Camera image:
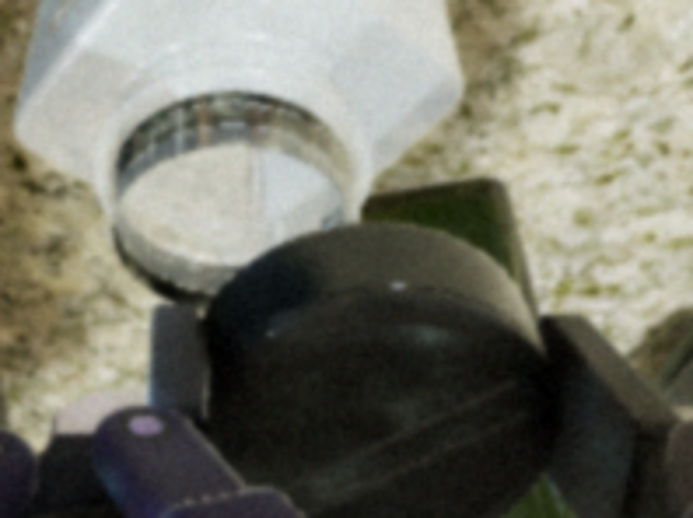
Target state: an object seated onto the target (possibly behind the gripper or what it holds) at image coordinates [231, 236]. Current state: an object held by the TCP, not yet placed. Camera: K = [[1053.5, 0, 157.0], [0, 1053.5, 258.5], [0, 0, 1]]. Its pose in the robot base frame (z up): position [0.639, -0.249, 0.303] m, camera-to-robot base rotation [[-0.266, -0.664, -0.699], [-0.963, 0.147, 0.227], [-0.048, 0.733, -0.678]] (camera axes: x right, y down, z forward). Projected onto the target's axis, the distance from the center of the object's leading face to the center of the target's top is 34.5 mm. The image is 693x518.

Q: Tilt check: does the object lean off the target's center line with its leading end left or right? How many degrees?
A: 3° left

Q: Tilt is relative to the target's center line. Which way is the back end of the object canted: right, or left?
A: It's canted right.

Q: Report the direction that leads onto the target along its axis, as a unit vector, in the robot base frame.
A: [0.00, 0.00, -1.00]

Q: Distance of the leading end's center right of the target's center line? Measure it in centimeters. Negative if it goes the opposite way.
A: 2.12

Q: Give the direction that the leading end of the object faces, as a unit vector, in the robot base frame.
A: [-0.19, 0.07, -0.98]

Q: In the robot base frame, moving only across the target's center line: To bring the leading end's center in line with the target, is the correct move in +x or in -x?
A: -x

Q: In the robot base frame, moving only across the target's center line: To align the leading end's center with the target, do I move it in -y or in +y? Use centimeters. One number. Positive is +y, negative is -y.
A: 2.18

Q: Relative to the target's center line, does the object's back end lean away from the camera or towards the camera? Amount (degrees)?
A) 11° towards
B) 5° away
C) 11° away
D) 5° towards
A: A

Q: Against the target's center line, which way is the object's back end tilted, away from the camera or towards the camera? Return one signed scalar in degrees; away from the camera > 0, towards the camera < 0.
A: -11

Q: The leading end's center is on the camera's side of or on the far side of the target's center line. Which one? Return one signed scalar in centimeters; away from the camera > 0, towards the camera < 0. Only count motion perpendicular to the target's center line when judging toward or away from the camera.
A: -0.54
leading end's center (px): [359, 359]
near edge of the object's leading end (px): [357, 220]
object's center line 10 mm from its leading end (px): [367, 401]
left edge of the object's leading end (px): [192, 370]
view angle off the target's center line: 46°
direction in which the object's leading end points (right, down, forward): [0.03, -0.58, 0.81]
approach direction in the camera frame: [0.05, -0.73, 0.68]
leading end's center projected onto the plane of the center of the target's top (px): [343, 210]
